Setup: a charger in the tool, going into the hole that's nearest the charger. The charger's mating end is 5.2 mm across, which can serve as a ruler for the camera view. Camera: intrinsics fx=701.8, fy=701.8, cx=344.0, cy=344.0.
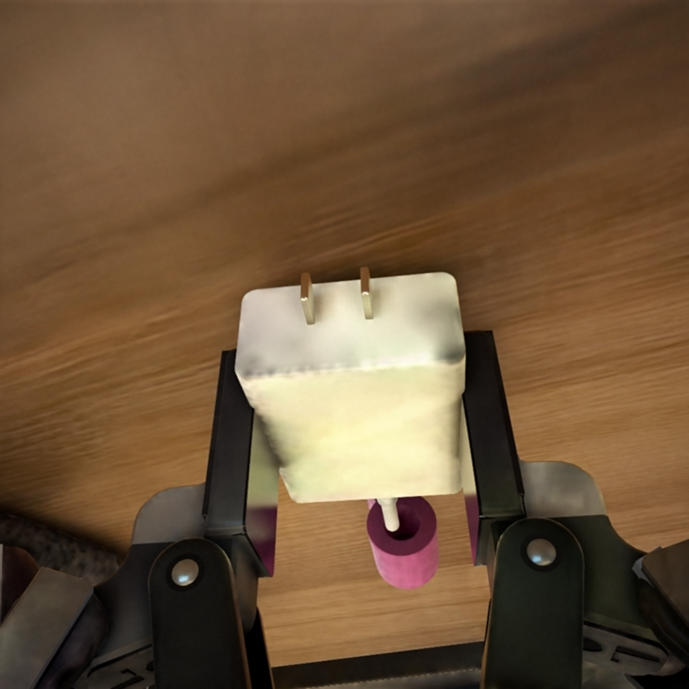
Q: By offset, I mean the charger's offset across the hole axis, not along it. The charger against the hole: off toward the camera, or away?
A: toward the camera
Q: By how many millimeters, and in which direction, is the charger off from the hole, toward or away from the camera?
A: 2.3 mm toward the camera
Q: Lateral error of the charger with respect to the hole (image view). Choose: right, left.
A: Left
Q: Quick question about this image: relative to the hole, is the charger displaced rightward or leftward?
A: It's displaced leftward.
